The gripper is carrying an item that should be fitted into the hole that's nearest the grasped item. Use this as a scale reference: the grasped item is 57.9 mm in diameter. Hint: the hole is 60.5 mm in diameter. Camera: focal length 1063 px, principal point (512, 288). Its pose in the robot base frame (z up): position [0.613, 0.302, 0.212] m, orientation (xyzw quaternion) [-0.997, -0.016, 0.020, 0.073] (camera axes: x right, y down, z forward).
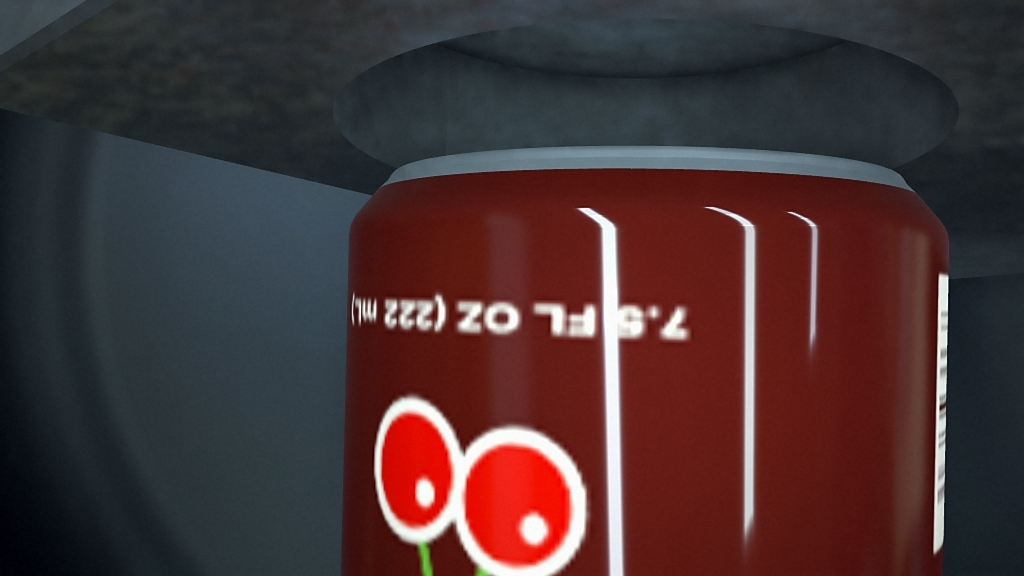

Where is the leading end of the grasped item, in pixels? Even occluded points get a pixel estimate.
(640, 180)
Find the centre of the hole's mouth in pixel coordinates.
(635, 137)
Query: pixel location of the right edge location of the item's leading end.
(904, 182)
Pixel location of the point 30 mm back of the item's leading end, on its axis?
(633, 477)
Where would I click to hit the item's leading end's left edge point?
(390, 177)
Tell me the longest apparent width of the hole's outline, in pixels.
621 px
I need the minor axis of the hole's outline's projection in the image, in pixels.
185 px
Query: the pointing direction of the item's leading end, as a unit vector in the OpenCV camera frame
[0.02, -1.00, 0.01]
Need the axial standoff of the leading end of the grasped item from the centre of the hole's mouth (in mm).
4 mm
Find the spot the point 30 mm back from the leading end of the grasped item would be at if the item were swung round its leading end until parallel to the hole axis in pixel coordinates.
(634, 481)
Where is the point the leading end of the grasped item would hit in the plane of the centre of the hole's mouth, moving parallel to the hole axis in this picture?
(641, 138)
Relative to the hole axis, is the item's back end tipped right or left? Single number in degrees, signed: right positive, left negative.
0
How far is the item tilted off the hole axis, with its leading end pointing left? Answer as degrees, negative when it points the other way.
0
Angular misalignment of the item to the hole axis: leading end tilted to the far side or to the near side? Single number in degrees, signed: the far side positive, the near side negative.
-8
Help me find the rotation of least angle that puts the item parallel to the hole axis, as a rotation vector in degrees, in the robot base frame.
[-8, 0, 0]
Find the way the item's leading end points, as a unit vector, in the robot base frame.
[-0.01, 0.99, 0.14]
